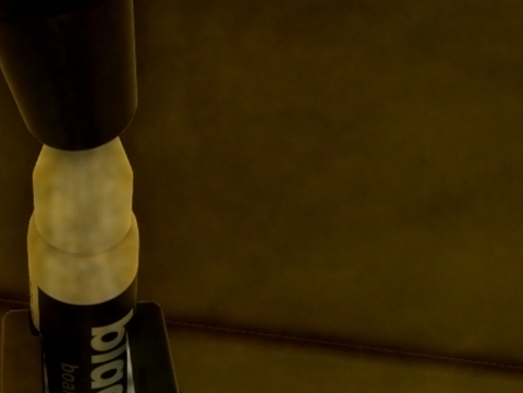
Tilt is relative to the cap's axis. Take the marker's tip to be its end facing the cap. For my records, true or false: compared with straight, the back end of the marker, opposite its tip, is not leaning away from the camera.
True
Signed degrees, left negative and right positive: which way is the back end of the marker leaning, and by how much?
-10°
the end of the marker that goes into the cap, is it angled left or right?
right
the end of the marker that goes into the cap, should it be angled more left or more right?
left
